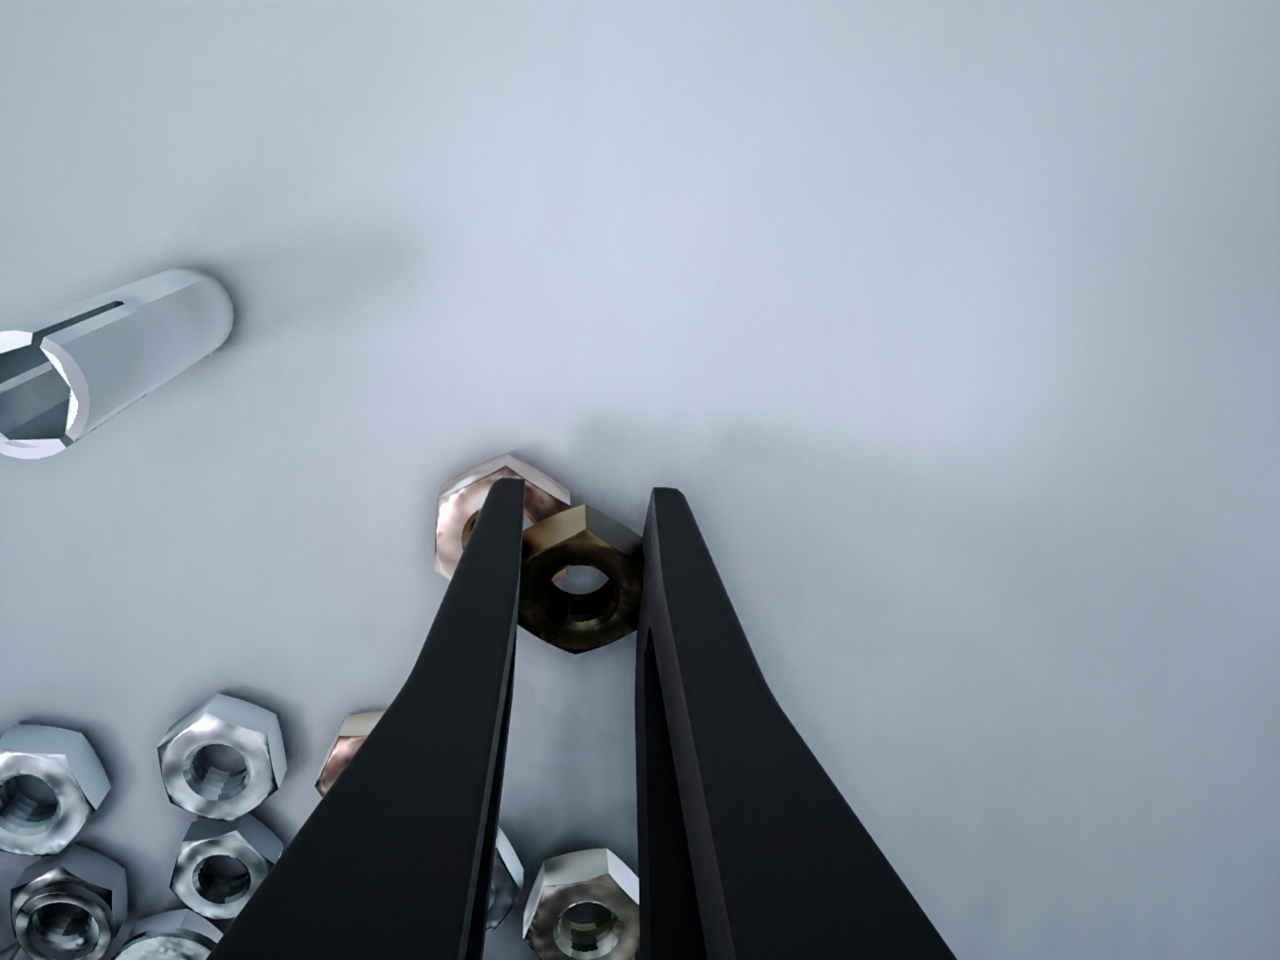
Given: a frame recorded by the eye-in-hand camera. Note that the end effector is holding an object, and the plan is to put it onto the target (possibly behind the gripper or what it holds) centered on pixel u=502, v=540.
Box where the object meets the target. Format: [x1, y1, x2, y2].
[390, 330, 810, 750]
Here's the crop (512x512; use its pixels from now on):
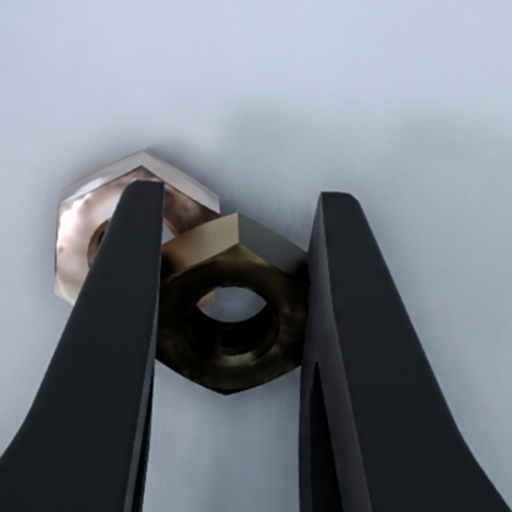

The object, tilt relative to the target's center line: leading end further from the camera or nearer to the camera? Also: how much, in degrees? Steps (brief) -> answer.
Leading end at [231, 285]
10 mm back along its center line: [232, 342]
If it were straight, that would be at [234, 323]
The difference has a component of 20.4 px further from the camera
At about 10.24 px/mm, that's 20.4 / 10.24 = 2.0 mm
Its back end leans asin(2.0 / 10) = 12° that way, so its leading end points nearer to the camera
Answer: nearer, 12°

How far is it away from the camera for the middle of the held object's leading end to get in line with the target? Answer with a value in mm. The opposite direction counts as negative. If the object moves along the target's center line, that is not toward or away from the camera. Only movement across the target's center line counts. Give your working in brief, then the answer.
Leading end at [231, 285], target at [136, 257]
Gap along the axis ≈ 2.5 mm
Pushed straight on, it lands at [230, 276]
Its miss has a component of 20.0 px further from the camera
Scale that way ≈ 9.58 px/mm
Offset = 20.0 / 9.58 = 2.1 mm
Answer: -2.1

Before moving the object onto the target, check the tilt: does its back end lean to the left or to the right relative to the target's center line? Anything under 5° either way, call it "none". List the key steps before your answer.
Leading end at [231, 285]
10 mm back along its center line: [232, 342]
If it were straight, that would be at [234, 323]
The difference has a component of 2.3 px to the left
At about 10.99 px/mm, that's 2.3 / 10.99 = 0.2 mm
Its back end leans asin(0.2 / 10) = 1° that way, so its leading end points to the right
Answer: none
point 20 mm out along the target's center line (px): [129, 333]
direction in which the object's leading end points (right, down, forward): [-0.05, -0.46, 0.88]
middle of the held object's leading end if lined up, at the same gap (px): [136, 265]
